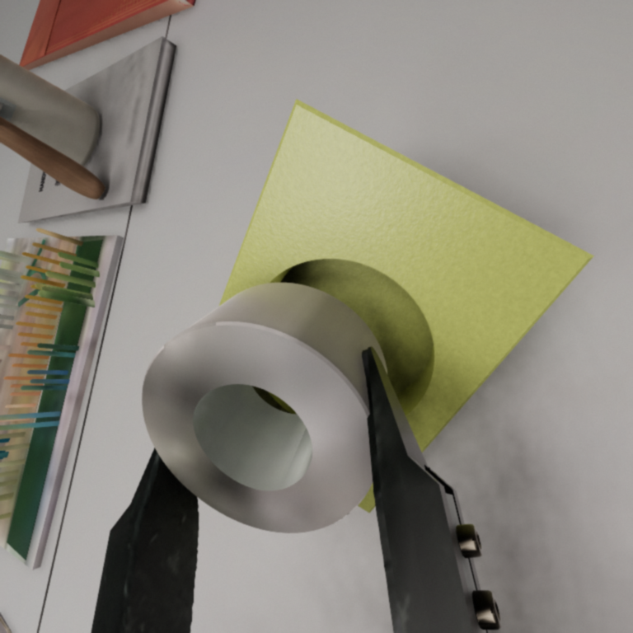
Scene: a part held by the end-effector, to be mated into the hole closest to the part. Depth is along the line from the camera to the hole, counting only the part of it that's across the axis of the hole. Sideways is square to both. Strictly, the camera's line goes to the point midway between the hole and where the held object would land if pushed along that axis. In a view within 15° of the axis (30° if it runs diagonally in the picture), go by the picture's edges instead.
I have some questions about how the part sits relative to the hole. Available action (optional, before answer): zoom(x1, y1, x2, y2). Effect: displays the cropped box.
zoom(150, 180, 530, 560)
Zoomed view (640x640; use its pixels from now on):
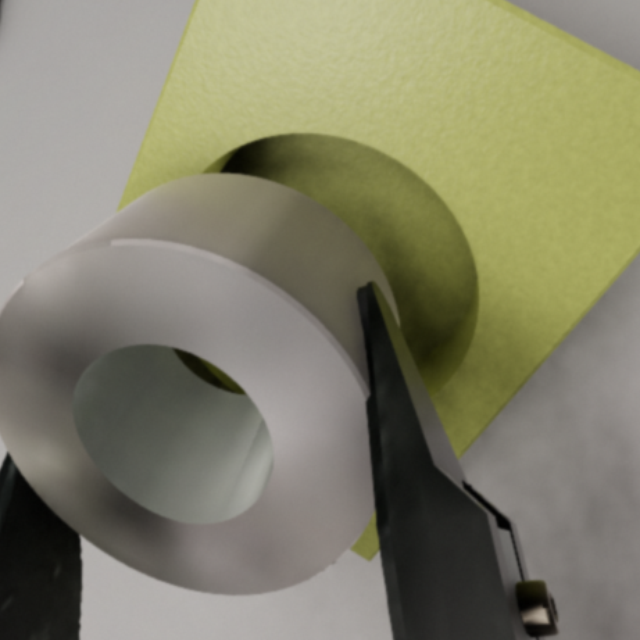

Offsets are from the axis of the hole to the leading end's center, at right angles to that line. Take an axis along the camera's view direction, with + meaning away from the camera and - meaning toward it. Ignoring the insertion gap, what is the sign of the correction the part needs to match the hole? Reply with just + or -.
-

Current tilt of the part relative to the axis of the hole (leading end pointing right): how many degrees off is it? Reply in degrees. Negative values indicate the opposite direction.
-3

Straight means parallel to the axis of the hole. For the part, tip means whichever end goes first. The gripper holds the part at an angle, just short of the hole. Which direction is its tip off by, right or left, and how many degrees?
Left, 3 degrees

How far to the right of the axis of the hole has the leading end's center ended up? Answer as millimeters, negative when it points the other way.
-8.2
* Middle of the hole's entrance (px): (310, 292)
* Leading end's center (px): (237, 327)
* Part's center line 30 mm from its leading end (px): (176, 426)
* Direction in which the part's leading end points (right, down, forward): [0.25, -0.36, 0.90]
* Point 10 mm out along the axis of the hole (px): (296, 315)
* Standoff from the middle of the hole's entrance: 8.2 mm
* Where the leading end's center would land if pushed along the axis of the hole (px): (251, 308)
